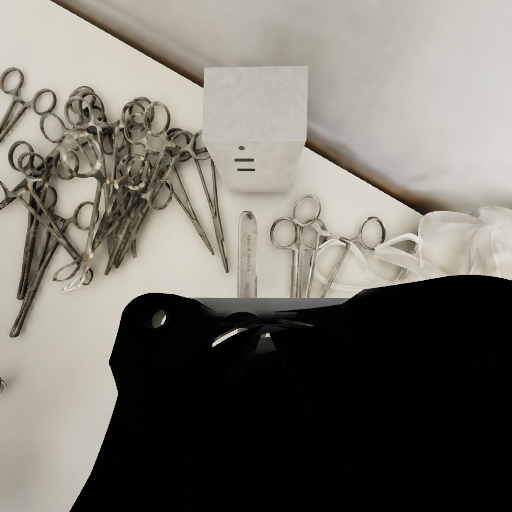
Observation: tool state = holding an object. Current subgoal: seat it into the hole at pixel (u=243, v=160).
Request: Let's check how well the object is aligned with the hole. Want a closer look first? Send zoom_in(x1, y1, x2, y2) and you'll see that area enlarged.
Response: zoom_in(150, 130, 340, 320)
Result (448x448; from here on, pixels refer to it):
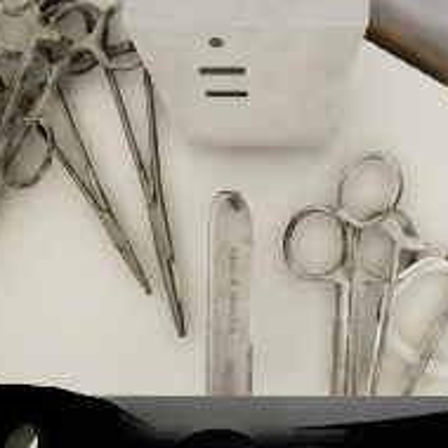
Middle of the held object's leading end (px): [231, 192]
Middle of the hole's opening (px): [221, 71]
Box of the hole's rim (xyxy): [196, 66, 245, 75]
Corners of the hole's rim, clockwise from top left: [196, 66], [245, 67], [245, 75], [199, 74]
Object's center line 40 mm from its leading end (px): [229, 341]
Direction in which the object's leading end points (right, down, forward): [0.01, -1.00, 0.09]
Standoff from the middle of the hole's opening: 34.1 mm
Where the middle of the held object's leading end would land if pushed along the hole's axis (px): [235, 66]
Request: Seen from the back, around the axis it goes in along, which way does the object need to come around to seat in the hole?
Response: Counterclockwise
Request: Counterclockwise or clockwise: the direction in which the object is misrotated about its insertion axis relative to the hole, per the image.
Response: clockwise
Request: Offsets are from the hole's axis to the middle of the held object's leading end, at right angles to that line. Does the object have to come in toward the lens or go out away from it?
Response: out
